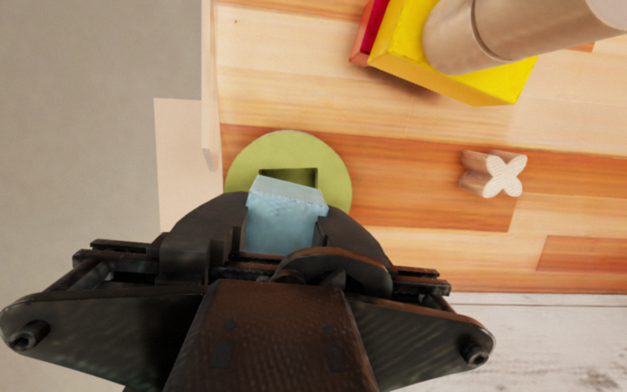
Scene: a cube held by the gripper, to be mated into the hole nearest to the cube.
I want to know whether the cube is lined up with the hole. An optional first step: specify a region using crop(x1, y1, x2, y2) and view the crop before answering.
crop(220, 150, 350, 280)
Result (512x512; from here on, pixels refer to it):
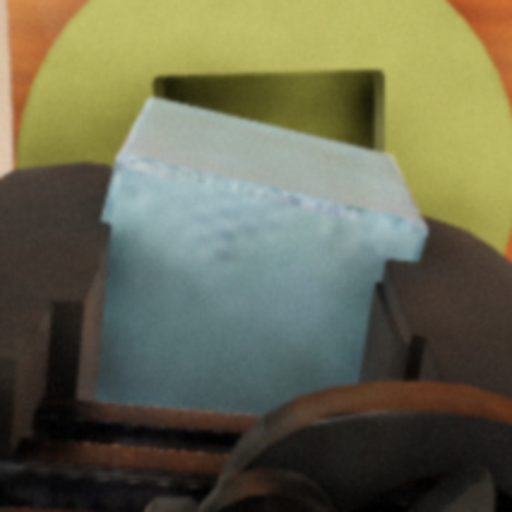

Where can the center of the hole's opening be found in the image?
(272, 187)

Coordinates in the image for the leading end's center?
(241, 245)

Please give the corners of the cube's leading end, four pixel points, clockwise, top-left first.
(149, 91), (395, 154), (326, 385), (91, 334)

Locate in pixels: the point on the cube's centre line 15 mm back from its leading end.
(240, 292)

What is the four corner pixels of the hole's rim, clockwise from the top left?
(151, 74), (384, 69), (384, 293), (165, 301)

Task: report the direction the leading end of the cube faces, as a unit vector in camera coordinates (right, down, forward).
[-0.10, -0.27, 0.96]

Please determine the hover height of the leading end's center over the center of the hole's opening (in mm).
27.4

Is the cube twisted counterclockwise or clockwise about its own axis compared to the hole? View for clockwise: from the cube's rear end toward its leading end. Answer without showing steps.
Clockwise

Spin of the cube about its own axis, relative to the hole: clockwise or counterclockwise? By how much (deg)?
16.2° clockwise

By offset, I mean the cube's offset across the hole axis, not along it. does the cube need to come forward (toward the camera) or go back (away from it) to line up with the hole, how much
back, 0.9 mm

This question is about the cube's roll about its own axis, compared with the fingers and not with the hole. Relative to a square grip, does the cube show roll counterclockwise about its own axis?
No

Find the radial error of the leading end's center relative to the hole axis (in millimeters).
3.9
